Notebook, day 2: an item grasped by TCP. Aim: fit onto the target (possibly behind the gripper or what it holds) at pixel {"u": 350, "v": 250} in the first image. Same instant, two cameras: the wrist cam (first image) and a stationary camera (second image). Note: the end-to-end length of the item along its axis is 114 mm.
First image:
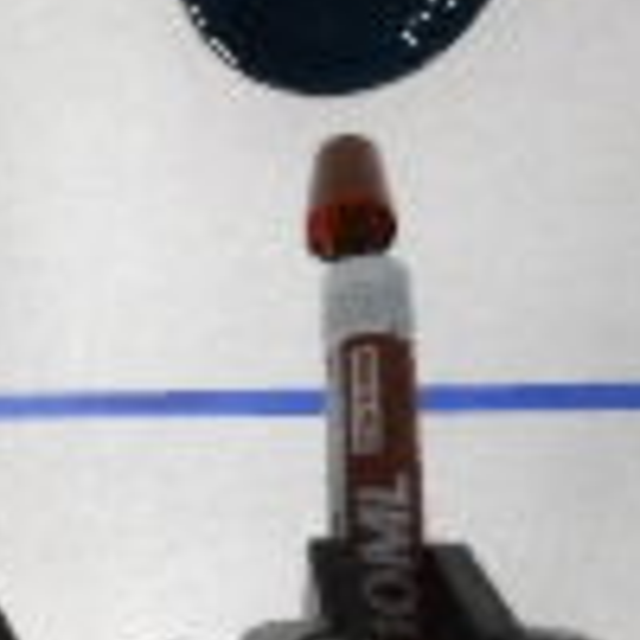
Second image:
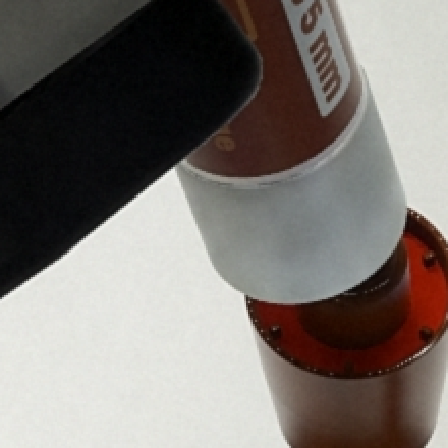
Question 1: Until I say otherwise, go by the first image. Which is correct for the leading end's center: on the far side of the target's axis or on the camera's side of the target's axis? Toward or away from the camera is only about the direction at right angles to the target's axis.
far side
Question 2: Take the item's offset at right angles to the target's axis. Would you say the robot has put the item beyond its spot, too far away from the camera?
Yes
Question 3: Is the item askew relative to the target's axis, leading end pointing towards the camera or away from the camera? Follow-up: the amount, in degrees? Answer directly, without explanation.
14 deg towards
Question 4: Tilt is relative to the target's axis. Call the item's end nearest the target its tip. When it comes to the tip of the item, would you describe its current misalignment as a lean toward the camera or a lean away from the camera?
Toward
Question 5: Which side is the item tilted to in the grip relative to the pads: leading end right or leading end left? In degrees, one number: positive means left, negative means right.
0
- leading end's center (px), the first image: [365, 279]
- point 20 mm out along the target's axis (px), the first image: [353, 322]
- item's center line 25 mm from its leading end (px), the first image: [370, 392]
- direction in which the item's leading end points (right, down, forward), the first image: [0.03, -0.94, 0.33]
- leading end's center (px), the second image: [306, 224]
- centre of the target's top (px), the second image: [350, 253]
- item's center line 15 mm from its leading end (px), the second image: [266, 112]
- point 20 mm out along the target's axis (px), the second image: [344, 130]
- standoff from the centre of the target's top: 6 mm
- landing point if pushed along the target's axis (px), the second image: [309, 260]
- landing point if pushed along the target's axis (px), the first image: [364, 259]
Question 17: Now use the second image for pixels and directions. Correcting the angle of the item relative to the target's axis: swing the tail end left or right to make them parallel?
right
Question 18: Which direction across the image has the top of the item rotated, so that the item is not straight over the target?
Left
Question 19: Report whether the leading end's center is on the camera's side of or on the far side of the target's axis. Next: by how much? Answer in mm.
1 mm to the camera's side
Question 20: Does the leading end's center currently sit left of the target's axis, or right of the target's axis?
left
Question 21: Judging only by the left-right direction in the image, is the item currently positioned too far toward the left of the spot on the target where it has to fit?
Yes
